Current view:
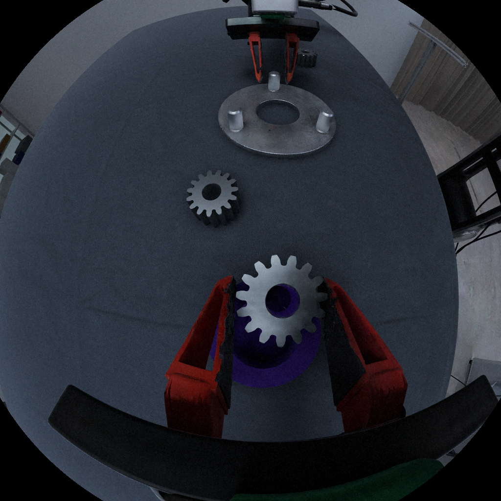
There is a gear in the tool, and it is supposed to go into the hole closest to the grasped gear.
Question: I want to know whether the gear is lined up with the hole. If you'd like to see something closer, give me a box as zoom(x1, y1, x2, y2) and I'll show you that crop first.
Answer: zoom(170, 180, 410, 420)
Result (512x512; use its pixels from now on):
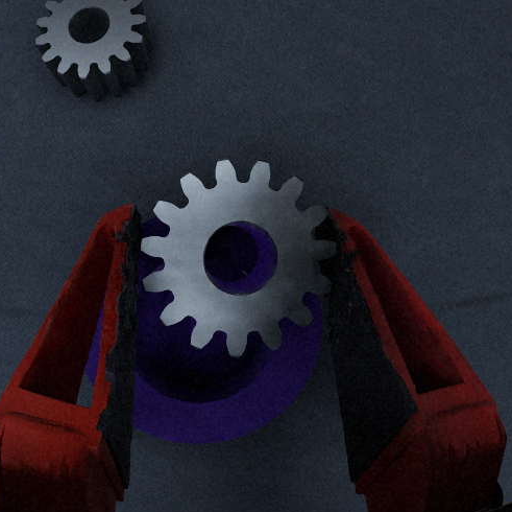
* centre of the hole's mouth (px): (200,333)
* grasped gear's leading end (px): (230,253)
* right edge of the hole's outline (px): (276,331)
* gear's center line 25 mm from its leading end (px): (240,258)
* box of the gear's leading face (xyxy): [150, 175, 306, 330]
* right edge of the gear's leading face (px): (307,250)
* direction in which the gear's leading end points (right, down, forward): [0.05, 0.20, 0.98]
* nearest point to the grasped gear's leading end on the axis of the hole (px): (200,338)
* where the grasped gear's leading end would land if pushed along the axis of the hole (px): (227,253)

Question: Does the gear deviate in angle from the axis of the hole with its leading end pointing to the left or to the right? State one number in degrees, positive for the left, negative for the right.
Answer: -1

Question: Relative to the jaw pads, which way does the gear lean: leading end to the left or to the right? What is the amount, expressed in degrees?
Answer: left, 1 deg

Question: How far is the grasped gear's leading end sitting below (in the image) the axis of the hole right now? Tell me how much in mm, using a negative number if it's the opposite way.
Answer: -23
